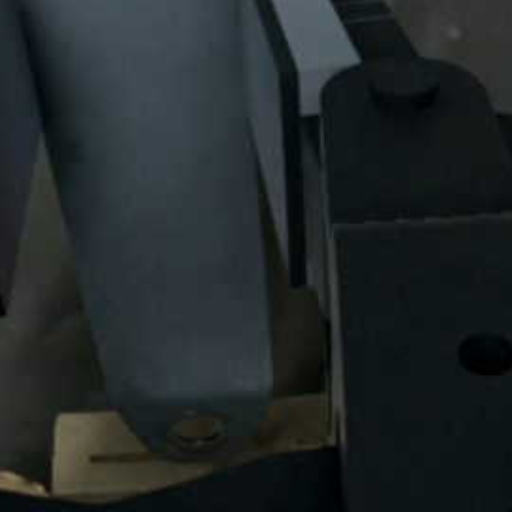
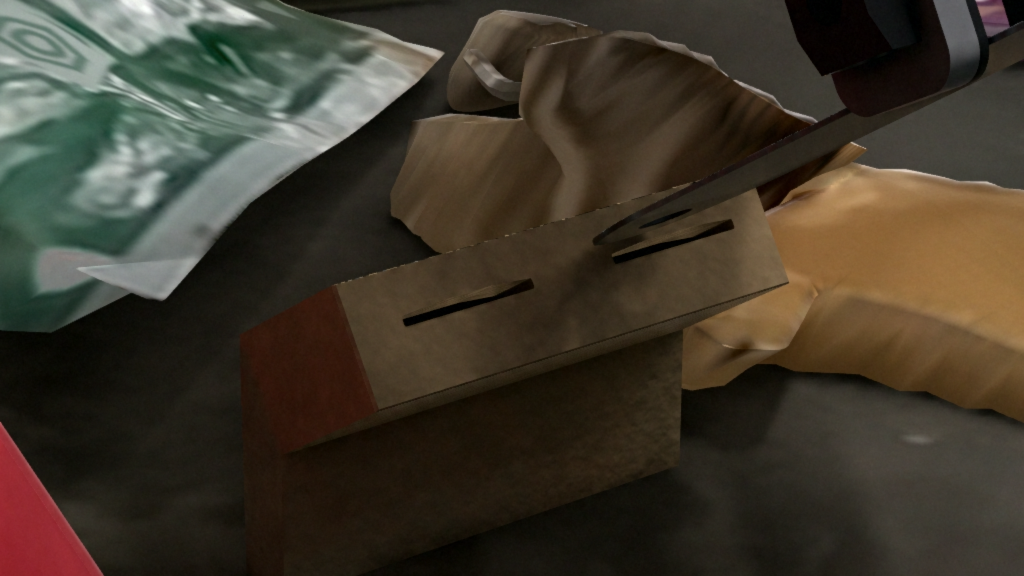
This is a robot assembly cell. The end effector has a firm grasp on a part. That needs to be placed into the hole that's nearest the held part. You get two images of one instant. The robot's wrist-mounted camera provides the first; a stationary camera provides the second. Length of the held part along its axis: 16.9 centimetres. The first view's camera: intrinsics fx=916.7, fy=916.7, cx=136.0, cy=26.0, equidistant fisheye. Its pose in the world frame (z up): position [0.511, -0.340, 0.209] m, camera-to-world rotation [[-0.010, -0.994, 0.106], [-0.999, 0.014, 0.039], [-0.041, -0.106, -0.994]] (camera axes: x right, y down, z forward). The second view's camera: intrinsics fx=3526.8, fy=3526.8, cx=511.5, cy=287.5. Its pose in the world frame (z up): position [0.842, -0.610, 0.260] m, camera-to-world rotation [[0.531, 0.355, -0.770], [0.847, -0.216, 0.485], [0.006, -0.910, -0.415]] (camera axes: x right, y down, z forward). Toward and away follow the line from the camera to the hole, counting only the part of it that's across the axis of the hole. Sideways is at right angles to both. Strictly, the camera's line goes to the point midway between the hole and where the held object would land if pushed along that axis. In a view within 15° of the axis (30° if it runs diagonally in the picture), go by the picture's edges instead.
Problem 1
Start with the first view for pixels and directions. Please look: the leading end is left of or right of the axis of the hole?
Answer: right

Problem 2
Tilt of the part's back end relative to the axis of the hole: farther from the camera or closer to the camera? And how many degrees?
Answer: 0°

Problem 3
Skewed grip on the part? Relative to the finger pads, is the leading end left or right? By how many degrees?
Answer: right, 1°

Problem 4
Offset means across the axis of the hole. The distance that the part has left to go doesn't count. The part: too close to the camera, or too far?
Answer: Too close

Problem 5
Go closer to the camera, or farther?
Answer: Farther.

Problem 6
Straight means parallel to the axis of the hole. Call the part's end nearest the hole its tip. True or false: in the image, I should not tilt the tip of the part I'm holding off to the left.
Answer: False
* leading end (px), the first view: [203, 461]
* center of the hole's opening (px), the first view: [152, 456]
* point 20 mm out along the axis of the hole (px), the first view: [142, 388]
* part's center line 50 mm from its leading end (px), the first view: [170, 264]
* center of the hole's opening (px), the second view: [673, 239]
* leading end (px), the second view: [621, 236]
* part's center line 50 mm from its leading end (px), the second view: [827, 136]
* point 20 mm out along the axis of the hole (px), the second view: [747, 204]
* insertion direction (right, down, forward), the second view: [-0.49, 0.24, 0.84]
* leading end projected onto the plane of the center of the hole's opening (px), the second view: [619, 237]
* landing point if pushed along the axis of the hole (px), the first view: [204, 463]

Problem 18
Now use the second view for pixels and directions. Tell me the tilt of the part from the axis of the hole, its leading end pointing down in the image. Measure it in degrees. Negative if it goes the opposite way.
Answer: 0
